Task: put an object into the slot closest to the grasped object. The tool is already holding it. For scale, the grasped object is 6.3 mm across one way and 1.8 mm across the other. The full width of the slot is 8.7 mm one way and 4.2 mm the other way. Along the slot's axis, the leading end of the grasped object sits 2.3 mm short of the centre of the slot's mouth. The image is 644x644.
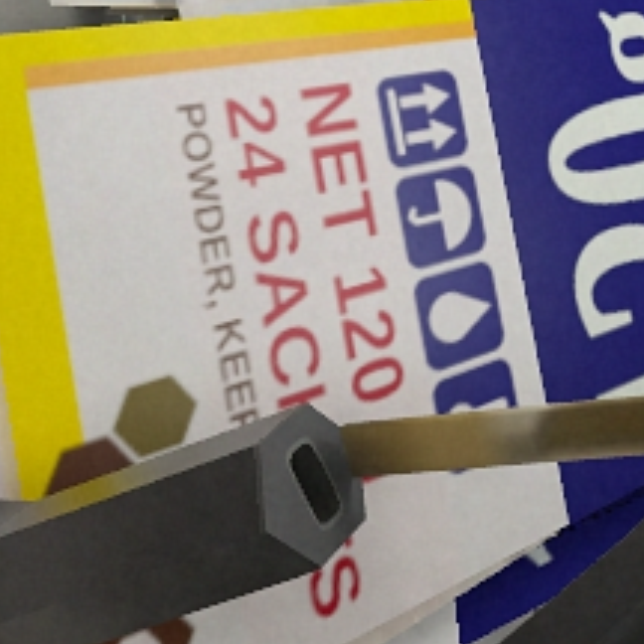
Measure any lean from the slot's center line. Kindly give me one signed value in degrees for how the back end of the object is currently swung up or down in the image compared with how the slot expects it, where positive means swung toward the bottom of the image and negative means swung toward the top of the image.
+12°
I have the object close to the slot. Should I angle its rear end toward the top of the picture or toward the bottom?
Top
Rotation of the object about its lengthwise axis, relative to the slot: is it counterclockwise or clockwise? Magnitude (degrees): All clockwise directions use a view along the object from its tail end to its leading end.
Clockwise, 1°
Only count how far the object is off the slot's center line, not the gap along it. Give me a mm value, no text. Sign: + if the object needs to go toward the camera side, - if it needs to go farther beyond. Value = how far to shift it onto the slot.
3.8
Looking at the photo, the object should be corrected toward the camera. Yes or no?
Yes
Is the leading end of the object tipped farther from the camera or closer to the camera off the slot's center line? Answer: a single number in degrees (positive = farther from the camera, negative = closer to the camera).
1
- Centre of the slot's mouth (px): (315, 483)
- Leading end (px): (351, 450)
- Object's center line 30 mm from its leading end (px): (589, 429)
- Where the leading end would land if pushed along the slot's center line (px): (334, 456)
